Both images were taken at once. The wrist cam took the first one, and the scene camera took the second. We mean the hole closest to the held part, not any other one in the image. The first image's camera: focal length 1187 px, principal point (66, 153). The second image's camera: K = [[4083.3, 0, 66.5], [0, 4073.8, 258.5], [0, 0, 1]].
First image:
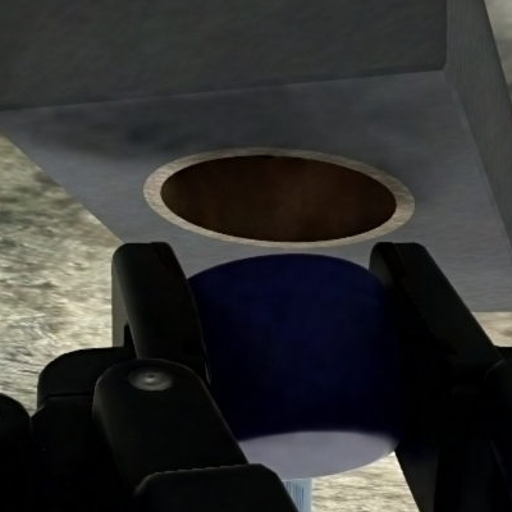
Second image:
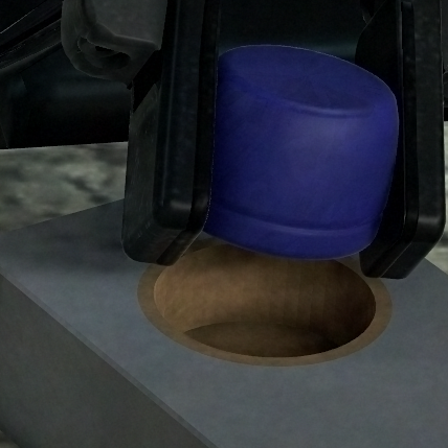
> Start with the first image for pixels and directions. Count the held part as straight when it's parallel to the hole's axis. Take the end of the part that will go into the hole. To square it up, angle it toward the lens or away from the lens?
Toward the lens
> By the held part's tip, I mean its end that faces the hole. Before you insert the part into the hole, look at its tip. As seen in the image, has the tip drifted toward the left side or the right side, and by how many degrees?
The left side, 9 degrees
